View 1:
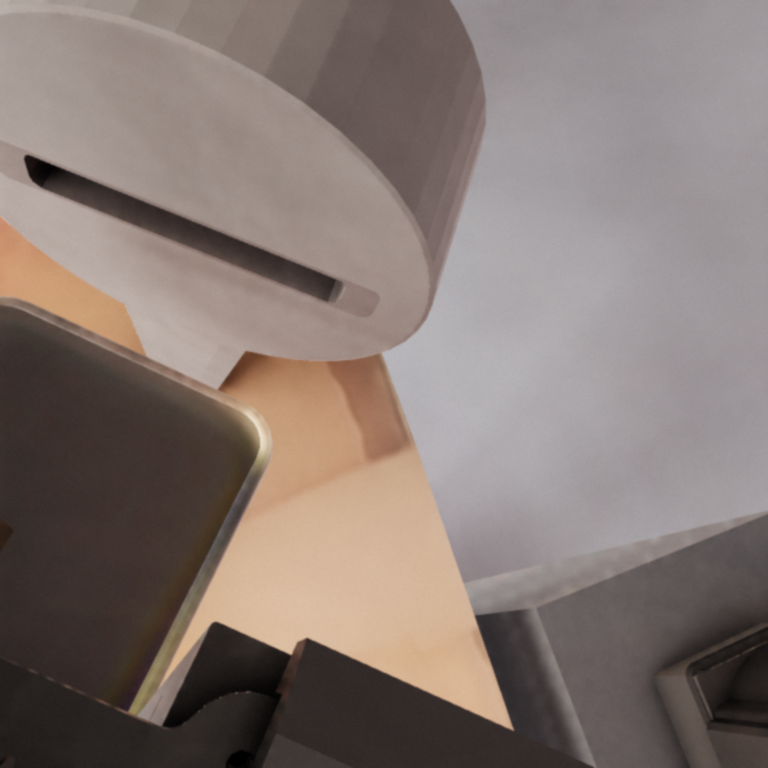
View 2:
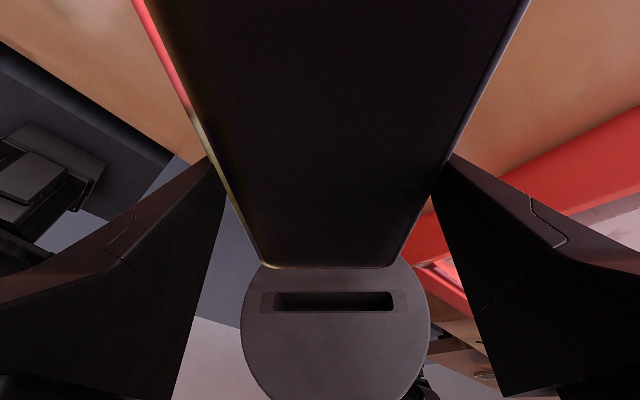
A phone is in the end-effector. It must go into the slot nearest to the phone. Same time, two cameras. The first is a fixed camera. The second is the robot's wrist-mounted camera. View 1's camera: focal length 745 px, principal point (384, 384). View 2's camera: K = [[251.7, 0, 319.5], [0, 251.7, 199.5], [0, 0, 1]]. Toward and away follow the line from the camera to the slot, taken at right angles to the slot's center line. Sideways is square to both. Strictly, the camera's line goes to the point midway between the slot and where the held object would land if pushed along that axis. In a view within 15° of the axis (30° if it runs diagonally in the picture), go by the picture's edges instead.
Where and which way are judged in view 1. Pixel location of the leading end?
(138, 359)
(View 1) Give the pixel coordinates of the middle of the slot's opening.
(188, 233)
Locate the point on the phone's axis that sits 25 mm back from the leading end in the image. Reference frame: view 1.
(83, 444)
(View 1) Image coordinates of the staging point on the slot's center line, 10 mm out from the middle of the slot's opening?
(172, 266)
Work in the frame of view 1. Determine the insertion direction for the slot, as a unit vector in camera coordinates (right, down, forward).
[0.28, -0.87, 0.40]
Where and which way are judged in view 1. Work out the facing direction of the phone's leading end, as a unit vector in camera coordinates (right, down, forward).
[0.34, -0.79, 0.51]
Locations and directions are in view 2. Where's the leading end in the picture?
(327, 262)
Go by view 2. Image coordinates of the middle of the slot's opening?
(331, 301)
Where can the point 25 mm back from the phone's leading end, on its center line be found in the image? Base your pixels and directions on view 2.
(327, 243)
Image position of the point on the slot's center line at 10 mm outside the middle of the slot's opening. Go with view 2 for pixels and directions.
(330, 295)
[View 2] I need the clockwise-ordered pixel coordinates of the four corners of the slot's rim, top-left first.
(274, 292), (391, 291), (394, 310), (271, 311)
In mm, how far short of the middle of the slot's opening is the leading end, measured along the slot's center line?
31 mm
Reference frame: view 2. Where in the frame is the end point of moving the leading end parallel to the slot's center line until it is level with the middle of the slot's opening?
(331, 285)
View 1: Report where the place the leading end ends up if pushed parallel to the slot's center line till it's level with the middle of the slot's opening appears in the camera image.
(188, 256)
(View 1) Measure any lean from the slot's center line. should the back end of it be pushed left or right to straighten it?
right
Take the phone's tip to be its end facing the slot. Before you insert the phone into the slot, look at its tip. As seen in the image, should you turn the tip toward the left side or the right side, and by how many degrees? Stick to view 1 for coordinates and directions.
The left side, 7 degrees
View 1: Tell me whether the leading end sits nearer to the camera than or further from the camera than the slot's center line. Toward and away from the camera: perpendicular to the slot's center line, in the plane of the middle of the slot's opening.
Further
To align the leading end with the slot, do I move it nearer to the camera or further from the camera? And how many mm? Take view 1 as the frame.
11 mm nearer
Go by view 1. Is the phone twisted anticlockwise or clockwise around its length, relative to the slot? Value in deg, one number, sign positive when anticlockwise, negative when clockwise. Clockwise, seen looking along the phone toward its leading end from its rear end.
1
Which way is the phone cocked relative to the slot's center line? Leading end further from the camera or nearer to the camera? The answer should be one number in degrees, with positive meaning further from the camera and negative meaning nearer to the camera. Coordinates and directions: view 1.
5
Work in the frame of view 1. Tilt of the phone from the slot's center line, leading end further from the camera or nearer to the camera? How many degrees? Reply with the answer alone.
5° further
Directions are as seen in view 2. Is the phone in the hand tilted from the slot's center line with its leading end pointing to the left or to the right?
Left
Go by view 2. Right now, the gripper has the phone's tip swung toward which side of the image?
Left
